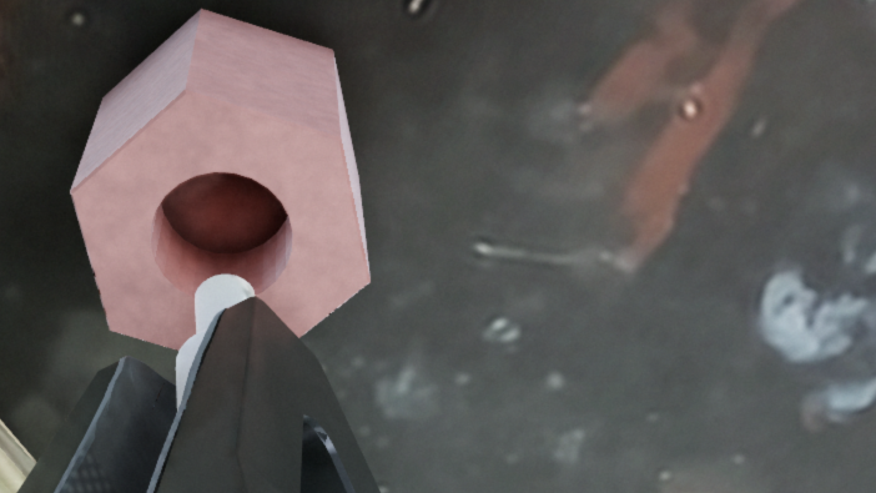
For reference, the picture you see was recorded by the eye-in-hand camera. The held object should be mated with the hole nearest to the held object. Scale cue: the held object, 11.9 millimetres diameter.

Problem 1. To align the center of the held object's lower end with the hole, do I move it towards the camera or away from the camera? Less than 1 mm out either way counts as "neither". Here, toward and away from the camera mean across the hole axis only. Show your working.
Leading end at [224, 294], hole at [221, 239]
Gap along the axis ≈ 8.0 mm
Pushed straight in, it lands at [227, 266]
Its miss has a component of 26.9 px away from the camera
Scale that way ≈ 7.56 px/mm
Offset = 26.9 / 7.56 = 3.6 mm
Final answer: towards
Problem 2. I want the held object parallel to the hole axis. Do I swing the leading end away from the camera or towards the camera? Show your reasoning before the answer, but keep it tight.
Leading end at [224, 294]
10 mm back along its center line: [228, 354]
If it were straight, that would be at [221, 333]
The difference has a component of 21.6 px away from the camera
At about 7.99 px/mm, that's 21.6 / 7.99 = 2.7 mm
Its rear end leans asin(2.7 / 10) = 16° that way, so its leading end points towards the camera
Final answer: away
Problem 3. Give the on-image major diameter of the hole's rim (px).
143 px
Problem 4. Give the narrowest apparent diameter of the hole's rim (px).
130 px
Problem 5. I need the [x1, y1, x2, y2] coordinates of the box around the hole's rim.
[150, 172, 292, 303]
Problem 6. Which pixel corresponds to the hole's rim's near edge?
[227, 172]
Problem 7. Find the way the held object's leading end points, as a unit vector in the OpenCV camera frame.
[-0.03, -0.66, 0.75]
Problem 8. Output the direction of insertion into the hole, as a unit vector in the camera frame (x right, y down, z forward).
[0.06, -0.42, 0.91]
